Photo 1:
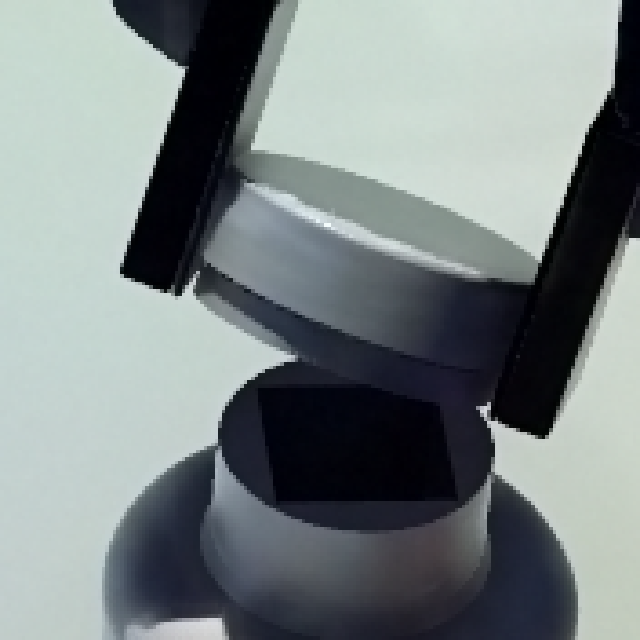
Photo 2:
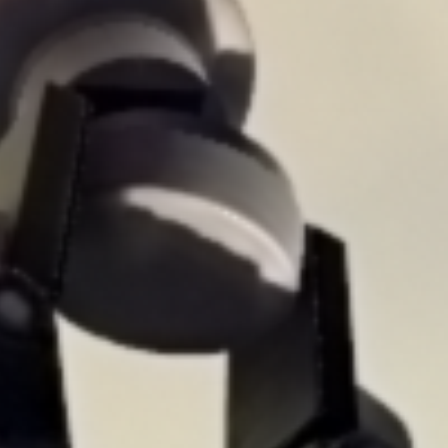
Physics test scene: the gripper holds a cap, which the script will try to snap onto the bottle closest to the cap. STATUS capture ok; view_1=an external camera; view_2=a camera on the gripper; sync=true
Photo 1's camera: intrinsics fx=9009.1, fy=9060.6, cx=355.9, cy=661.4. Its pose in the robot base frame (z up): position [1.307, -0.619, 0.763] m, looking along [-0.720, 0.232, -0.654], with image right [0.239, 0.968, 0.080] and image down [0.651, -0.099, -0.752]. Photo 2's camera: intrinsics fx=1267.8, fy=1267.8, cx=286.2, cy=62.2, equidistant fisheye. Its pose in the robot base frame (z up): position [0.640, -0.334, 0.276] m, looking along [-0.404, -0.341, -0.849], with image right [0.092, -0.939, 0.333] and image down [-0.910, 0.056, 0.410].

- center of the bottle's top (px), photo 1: (356, 442)
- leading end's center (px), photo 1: (342, 343)
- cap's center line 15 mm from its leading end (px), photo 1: (388, 221)
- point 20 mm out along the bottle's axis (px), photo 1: (370, 305)
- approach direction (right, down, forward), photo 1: [-0.08, 0.75, 0.65]
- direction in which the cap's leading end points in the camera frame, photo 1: [-0.35, 0.91, 0.22]
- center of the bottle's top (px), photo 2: (131, 149)
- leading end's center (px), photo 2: (173, 194)
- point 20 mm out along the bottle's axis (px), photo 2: (163, 214)
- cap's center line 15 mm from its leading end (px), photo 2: (155, 276)
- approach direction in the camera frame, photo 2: [-0.33, -0.41, 0.85]
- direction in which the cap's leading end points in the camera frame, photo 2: [0.10, -0.69, 0.71]
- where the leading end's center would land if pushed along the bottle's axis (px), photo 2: (148, 147)
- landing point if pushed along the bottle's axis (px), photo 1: (332, 444)
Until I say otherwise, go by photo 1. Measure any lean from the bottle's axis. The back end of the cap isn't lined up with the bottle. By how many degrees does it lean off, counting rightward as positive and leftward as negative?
+15°
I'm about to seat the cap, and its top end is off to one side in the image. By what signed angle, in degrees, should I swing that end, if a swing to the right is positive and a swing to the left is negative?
-15°
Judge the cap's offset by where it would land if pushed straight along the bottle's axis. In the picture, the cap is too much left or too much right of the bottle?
Too much left
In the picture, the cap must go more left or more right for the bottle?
More right
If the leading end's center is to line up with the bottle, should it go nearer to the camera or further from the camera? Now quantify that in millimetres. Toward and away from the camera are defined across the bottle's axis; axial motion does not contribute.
further, 0.9 mm
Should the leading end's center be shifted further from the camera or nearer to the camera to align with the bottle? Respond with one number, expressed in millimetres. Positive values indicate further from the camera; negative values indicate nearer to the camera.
+0.9
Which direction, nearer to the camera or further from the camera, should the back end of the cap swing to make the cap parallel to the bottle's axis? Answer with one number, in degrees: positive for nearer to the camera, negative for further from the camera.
+28
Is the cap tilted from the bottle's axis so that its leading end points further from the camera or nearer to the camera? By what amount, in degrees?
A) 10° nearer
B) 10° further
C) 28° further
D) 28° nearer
D
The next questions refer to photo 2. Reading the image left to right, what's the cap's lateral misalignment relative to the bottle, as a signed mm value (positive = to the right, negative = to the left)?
+2.6 mm
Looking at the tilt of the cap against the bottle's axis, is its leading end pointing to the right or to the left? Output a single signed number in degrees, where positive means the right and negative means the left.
+30
